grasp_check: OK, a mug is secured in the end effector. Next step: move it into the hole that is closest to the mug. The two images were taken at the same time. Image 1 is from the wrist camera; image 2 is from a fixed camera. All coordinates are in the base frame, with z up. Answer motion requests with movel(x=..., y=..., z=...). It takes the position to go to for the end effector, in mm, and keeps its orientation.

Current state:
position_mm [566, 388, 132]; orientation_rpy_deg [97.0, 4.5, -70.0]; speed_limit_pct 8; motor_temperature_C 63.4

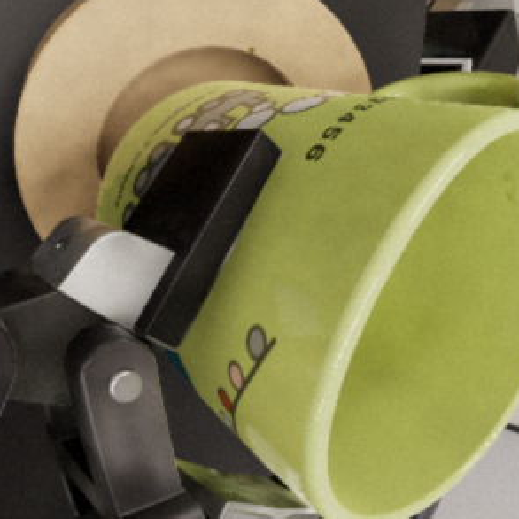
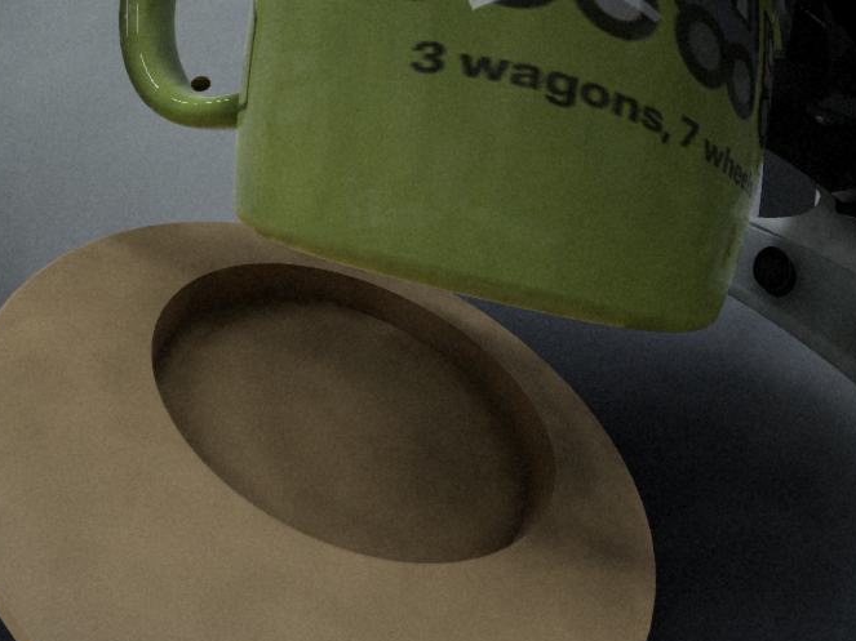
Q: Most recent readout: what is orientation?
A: [97.0, 4.5, -70.0]
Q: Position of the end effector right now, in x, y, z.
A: [566, 388, 132]
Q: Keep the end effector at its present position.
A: movel(x=566, y=388, z=132)
